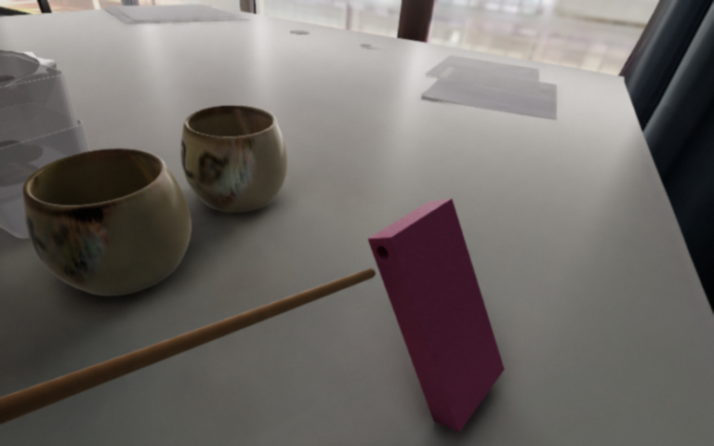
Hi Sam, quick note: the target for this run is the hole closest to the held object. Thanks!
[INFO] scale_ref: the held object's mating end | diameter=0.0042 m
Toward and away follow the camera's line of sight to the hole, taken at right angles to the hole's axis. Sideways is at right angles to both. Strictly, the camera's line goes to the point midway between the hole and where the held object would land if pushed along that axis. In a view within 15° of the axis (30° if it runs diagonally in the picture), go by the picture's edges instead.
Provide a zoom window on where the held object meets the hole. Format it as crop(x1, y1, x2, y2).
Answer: crop(320, 220, 420, 320)
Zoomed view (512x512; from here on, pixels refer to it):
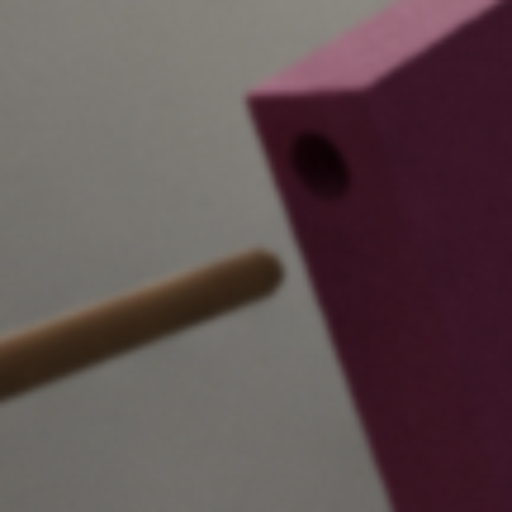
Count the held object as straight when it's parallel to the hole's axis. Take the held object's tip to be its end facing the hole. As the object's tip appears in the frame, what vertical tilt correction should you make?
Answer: Tip tilted up
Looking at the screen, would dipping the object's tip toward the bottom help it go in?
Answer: No
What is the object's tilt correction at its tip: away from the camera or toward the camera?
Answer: The tip needs 6° away from the camera.
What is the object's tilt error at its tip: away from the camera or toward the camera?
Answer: The tip is off by 6° toward the camera.
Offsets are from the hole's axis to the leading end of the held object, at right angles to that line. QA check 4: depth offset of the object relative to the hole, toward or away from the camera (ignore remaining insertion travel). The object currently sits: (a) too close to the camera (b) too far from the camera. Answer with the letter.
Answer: b
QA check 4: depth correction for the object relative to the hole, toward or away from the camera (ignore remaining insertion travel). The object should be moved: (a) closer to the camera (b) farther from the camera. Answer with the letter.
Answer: a
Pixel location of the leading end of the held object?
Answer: x=278, y=265
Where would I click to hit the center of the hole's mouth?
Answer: x=320, y=167
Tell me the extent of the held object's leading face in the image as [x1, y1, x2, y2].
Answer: [263, 241, 292, 290]
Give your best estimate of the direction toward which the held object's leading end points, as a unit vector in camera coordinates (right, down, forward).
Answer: [0.84, -0.24, 0.49]
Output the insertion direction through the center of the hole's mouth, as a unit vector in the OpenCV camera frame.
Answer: [0.69, -0.38, 0.61]
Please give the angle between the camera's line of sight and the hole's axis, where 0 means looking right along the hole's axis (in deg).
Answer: 51
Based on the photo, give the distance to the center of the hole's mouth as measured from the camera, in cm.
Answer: 14.7 cm
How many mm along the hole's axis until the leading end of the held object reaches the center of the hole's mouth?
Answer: 6.7 mm
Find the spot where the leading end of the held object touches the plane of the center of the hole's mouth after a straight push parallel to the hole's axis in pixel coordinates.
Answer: x=335, y=225
